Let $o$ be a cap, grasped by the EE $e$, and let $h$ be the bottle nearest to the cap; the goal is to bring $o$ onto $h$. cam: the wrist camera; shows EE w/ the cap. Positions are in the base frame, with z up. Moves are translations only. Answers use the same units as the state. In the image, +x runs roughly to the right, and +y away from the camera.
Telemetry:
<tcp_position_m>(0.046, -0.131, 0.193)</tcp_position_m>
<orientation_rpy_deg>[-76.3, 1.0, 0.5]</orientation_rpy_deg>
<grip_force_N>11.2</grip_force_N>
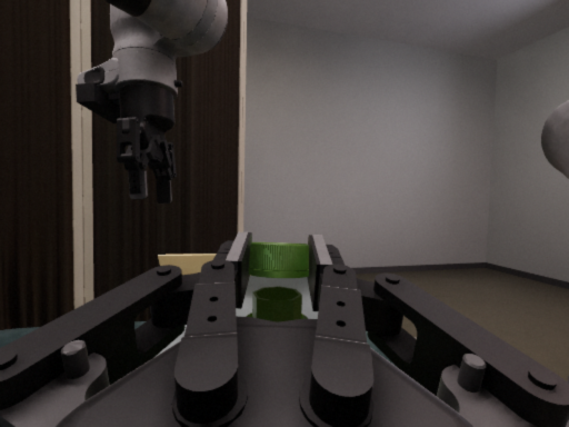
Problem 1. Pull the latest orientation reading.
[-76.3, 1.0, 0.5]
